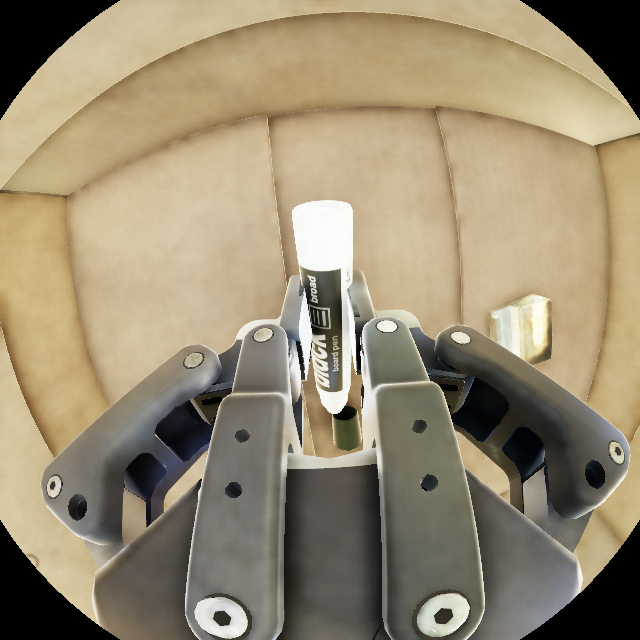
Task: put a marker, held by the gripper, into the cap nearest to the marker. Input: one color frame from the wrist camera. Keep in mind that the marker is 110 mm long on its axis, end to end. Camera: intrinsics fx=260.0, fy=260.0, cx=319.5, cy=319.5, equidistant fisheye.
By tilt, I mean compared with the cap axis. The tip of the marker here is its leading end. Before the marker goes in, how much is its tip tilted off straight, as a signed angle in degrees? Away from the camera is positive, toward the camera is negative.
+25°
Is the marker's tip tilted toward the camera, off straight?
No.
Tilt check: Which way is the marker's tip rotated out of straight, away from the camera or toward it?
The tip is rotated 25° away from the camera.
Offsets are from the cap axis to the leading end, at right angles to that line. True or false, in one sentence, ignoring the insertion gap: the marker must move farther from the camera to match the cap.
True, it must move farther from the camera.
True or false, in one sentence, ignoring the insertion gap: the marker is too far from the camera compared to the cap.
False, it is not too far from the camera.
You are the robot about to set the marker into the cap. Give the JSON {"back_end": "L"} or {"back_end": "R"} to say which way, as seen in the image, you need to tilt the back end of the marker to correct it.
{"back_end": "L"}
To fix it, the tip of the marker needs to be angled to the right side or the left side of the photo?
It needs to be angled to the right side.
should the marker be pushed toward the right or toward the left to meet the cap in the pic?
toward the right
